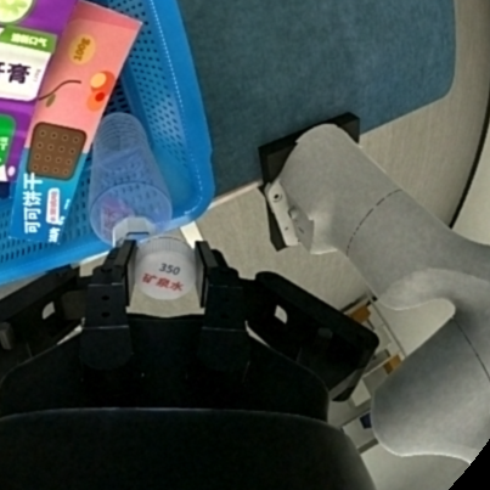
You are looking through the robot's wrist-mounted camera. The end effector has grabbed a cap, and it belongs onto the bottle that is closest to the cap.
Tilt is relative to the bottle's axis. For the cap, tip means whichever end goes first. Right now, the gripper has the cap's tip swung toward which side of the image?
Right
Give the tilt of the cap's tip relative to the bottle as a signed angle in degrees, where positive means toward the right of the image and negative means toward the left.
+10°
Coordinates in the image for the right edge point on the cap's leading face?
(194, 255)
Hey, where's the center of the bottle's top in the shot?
(136, 248)
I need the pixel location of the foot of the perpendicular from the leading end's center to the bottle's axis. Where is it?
(139, 263)
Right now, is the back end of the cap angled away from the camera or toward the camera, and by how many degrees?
Toward the camera, 13 degrees
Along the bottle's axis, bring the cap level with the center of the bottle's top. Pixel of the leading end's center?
(161, 244)
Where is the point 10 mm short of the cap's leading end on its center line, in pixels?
(165, 270)
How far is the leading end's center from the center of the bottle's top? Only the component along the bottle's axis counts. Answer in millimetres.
11.4 mm
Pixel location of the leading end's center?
(165, 259)
